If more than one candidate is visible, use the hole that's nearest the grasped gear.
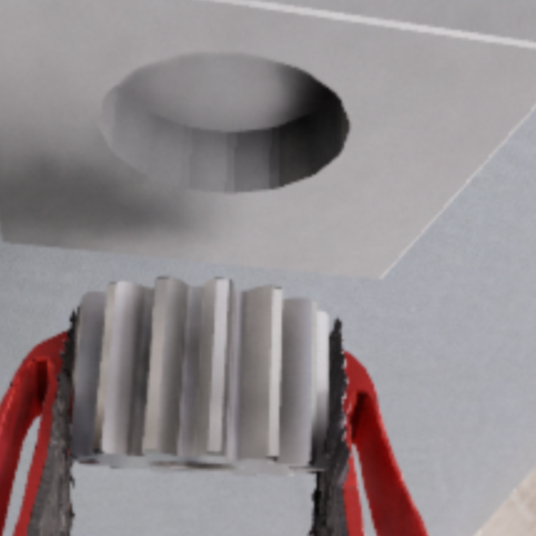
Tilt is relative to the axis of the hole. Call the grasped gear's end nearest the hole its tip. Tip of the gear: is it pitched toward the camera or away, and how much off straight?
Toward, 5°
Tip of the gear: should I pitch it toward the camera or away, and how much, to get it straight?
Away, 5°
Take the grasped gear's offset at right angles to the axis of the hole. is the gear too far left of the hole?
yes
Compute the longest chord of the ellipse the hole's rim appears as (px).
249 px
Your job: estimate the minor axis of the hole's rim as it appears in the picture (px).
139 px
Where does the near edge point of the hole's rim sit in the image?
[228, 52]
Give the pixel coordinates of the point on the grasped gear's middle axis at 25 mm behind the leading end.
[195, 462]
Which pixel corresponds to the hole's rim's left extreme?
[99, 126]
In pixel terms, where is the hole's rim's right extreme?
[348, 138]
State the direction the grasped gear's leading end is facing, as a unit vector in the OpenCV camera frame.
[0.04, -0.95, 0.30]
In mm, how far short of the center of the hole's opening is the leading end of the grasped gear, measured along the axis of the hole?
35 mm
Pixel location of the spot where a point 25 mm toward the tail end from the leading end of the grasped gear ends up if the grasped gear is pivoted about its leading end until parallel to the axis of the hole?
[196, 461]
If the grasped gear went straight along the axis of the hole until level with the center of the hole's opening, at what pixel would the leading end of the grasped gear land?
[211, 139]
